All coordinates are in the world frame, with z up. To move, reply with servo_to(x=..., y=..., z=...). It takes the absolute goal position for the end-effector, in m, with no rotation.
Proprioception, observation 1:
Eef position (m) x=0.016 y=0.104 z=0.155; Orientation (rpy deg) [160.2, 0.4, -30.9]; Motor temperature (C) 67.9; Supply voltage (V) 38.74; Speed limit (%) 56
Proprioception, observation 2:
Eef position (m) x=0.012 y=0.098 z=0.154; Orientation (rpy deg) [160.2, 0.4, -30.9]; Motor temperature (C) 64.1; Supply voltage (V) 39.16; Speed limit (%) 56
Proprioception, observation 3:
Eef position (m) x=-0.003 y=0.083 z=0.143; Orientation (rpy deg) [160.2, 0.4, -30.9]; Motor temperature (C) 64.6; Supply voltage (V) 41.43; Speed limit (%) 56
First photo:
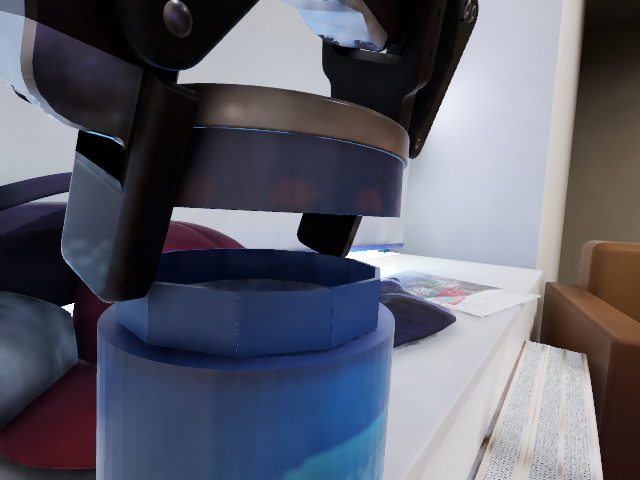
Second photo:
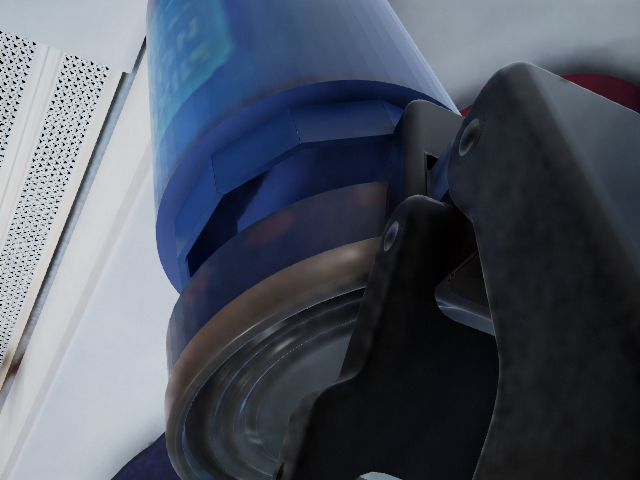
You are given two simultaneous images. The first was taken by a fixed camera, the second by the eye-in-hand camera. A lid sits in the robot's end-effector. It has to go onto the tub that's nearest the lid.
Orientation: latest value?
[160.2, 0.4, -30.9]

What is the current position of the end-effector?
x=-0.003 y=0.083 z=0.143
